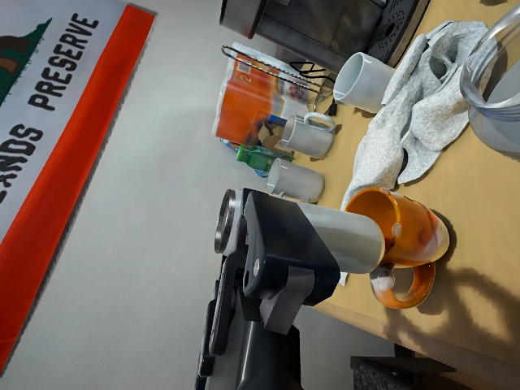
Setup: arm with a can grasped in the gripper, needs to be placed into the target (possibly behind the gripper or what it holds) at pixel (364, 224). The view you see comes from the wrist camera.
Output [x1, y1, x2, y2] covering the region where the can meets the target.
[200, 70, 520, 390]
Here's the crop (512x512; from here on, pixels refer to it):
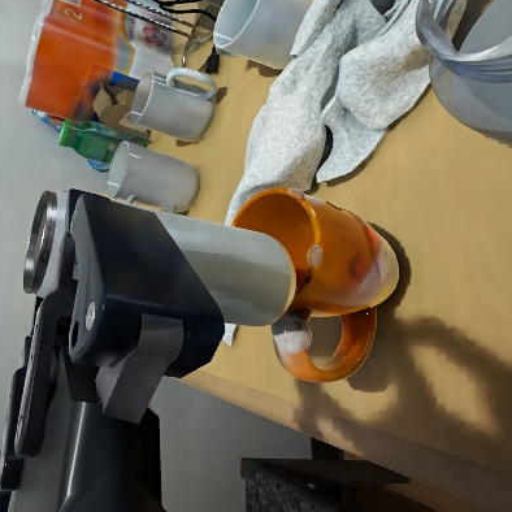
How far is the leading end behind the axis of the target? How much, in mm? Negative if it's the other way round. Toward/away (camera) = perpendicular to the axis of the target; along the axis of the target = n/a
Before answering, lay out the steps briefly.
Leading end at (265, 280), target at (263, 246)
Gap along the axis ≈ 11.1 mm
Pushed straight in, it lands at (279, 282)
Its miss has a component of 22.3 px toward the viewer
Scale that way ≈ 1.15 px/mm
Offset = 22.3 / 1.15 = 19.4 mm
Final answer: -19.4
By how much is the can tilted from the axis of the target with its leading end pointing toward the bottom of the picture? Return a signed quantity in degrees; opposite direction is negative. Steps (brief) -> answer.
Leading end at (265, 280)
50 mm back along its center line: (198, 268)
If it were straight, that would be at (197, 266)
The difference has a component of 2.0 px toward the bottom of the picture
At about 1.68 px/mm, that's 2.0 / 1.68 = 1.2 mm
Its tail end leans asin(1.2 / 50) = 1° that way, so its leading end points toward the top of the picture
Final answer: -1
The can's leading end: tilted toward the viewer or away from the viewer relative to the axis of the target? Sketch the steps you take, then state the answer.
Leading end at (265, 280)
50 mm back along its center line: (198, 268)
If it were straight, that would be at (197, 266)
The difference has a component of 1.4 px toward the viewer
At about 0.97 px/mm, that's 1.4 / 0.97 = 1.4 mm
Its tail end leans asin(1.4 / 50) = 2° that way, so its leading end points away from the viewer
Final answer: away
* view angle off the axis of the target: 48°
